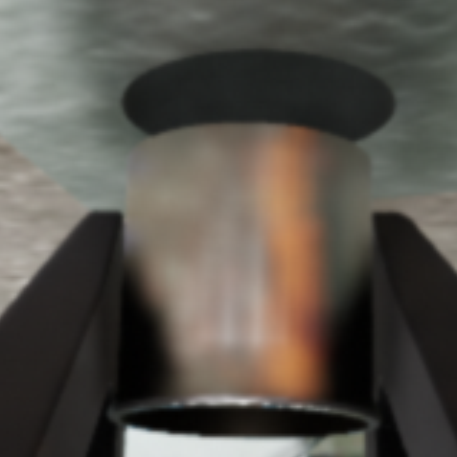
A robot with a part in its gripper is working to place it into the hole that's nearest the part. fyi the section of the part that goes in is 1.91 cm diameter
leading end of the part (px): (249, 162)
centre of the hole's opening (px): (258, 108)
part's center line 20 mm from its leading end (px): (244, 417)
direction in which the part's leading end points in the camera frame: [0.03, -0.96, 0.27]
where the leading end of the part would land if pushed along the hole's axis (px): (250, 123)
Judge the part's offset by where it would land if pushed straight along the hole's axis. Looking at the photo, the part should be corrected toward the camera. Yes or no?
Yes
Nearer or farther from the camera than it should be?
farther
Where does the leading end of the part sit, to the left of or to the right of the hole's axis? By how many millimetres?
left, 0.6 mm
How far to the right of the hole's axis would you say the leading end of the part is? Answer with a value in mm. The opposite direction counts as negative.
-0.6
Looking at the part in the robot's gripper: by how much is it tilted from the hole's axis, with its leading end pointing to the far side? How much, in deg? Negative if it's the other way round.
-3
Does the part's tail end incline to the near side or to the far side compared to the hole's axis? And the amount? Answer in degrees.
far side, 3°
